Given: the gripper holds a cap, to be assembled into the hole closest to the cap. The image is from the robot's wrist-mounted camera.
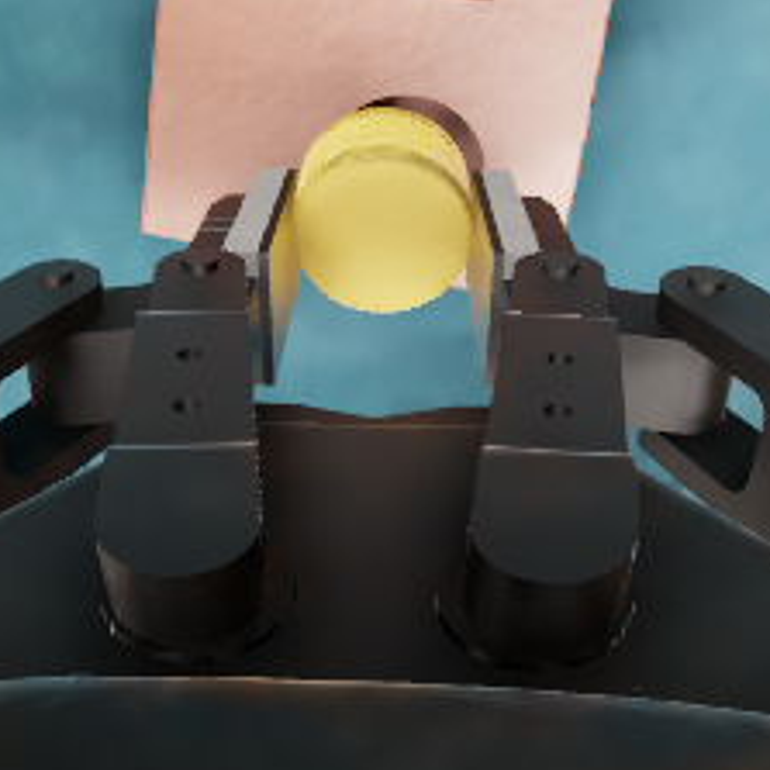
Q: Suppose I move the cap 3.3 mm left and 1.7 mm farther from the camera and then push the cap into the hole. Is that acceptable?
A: No. That move goes the wrong way. Tilt the cap's tail end 4 deg left, pivoting on its leading end. Move the cap 3.3 mm right and 1.7 mm farther from the camera. Then push it straight in.

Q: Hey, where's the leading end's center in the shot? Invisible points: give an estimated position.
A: (383, 188)

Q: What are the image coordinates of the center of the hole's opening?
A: (405, 173)

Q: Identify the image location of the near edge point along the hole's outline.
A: (419, 96)

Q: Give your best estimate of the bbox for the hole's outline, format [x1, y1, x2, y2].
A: [325, 95, 485, 245]

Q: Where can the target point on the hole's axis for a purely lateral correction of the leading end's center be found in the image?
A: (400, 199)

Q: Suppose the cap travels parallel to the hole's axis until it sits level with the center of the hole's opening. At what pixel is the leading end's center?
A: (389, 162)
